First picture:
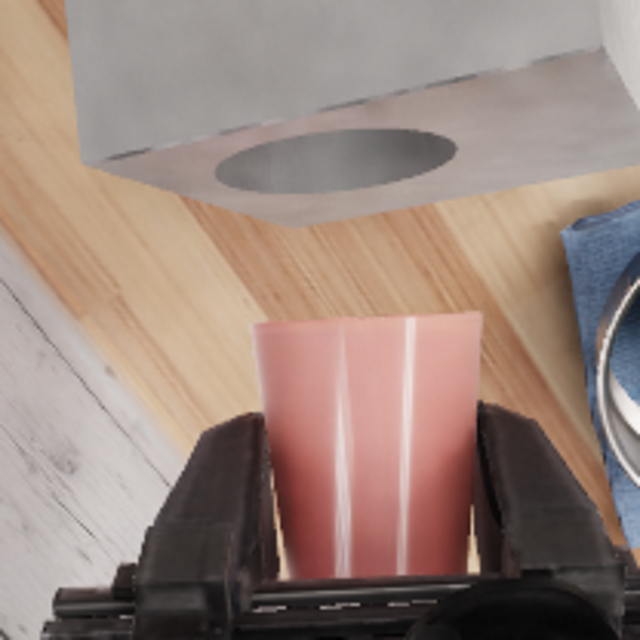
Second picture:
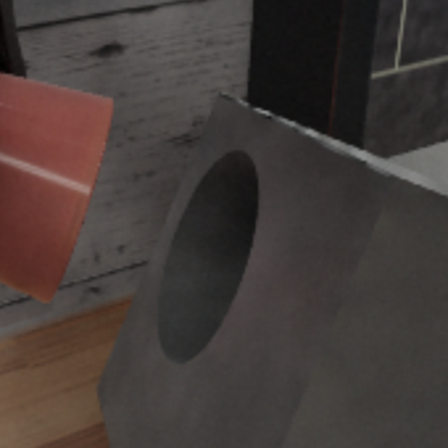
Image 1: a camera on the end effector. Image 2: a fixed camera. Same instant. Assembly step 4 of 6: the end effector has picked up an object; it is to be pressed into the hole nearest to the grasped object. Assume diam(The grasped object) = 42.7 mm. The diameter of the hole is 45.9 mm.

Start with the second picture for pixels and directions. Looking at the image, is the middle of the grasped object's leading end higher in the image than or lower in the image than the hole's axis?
Higher
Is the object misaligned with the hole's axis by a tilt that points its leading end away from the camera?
No
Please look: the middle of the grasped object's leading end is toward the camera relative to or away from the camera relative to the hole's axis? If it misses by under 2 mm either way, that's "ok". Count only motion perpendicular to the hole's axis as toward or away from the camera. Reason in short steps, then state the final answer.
The second picture: leading end at x=80, y=198, hole at x=204, y=252
The first picture: leading end at x=366, y=317, hole at x=336, y=164
Let g be the gap along the axis, d the offset away from the second picture's camera, and s the offset downward in the second picture
s ≈ -1.2 mm
In the second picture it looks 26.6 mm out along the axis: 0.94 g + 0.34 d = 26.6
In the first picture it looks 2.4 mm across the axis (right is positive): -0.83 d + 0.56 s = 2.4
Solving: g = 29.6 mm, d = -3.7 mm
Final answer: Toward
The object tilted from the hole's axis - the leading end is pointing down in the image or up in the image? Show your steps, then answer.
Leading end at x=80, y=198
10 mm back along its center line: x=33, y=182
If it were straight, that would be at x=35, y=180
The difference has a component of 2.3 px down in the image
At about 5.0 px/mm, that's 2.3 / 5.0 = 0.5 mm
Its back end leans asin(0.5 / 10) = 3° that way, so its leading end points up in the image
Final answer: Up
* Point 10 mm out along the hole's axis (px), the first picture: x=341, y=216
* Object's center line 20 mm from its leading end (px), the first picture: x=371, y=425
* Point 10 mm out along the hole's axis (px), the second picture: x=161, y=235
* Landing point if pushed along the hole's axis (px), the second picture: x=212, y=249
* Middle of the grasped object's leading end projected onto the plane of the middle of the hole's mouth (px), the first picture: x=348, y=159
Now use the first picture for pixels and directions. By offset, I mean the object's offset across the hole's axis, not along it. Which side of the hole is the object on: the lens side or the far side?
the lens side
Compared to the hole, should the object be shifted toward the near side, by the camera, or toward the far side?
Toward the far side, 3.1 mm.
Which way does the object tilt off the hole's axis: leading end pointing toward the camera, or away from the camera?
Toward
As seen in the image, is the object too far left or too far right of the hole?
Too far right
